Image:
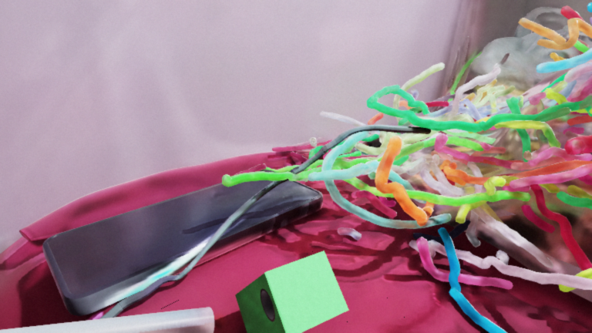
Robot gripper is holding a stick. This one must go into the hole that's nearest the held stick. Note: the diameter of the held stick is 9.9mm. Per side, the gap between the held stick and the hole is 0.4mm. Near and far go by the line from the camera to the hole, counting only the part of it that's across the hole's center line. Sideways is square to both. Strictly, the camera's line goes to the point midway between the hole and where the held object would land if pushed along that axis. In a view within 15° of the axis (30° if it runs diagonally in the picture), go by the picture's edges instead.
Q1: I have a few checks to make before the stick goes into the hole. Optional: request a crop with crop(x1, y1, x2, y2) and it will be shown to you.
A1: crop(120, 143, 310, 333)
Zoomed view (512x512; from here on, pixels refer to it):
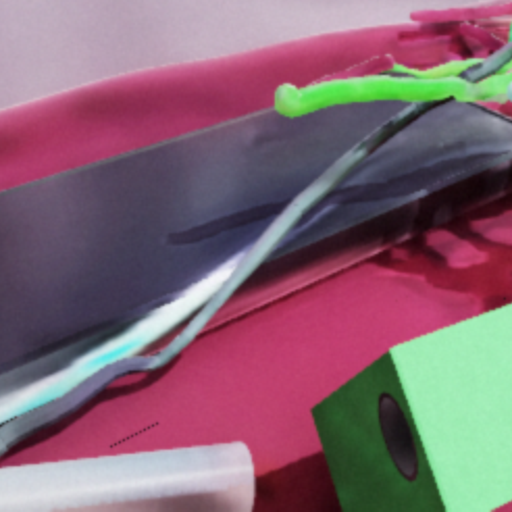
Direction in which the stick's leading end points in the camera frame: [0.84, 0.10, 0.53]
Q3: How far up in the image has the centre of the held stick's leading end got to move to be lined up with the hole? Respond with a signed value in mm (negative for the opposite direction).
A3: -2.1
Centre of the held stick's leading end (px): (240, 482)
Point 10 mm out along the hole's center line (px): (330, 464)
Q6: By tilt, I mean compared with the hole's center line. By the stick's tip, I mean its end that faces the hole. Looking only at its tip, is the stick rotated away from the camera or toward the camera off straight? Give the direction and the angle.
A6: Away from the camera, 11°
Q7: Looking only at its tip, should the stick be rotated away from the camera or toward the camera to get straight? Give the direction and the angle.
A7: Toward the camera, 11°
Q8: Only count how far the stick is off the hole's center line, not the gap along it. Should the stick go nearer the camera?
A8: Yes
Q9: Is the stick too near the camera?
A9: No
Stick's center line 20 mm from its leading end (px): (79, 503)
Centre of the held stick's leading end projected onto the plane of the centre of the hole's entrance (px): (387, 423)
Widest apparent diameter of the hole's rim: 81 px
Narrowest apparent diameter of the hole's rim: 25 px
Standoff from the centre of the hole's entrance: 21.3 mm
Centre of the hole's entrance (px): (397, 436)
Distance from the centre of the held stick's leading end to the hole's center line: 3.1 mm
